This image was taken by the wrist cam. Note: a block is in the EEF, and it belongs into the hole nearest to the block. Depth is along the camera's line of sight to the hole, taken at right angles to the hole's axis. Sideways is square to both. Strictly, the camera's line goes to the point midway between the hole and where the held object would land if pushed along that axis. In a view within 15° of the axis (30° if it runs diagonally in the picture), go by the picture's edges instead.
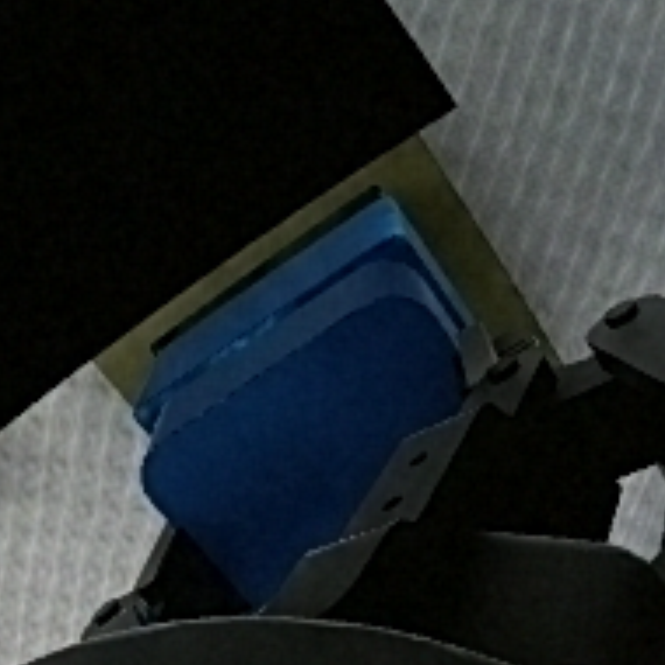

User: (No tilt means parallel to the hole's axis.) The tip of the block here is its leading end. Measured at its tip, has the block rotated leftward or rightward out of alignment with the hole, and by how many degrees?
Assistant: Rightward, 8°
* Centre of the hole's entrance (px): (338, 369)
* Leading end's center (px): (350, 383)
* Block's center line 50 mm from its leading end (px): (356, 483)
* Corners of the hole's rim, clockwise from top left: (147, 347), (376, 182), (515, 392), (305, 535)
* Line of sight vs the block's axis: 22 degrees
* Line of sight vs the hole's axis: 22 degrees
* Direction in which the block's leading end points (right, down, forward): [0.00, -0.47, 0.88]
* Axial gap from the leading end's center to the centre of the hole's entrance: 11.0 mm
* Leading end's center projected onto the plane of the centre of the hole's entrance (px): (342, 367)
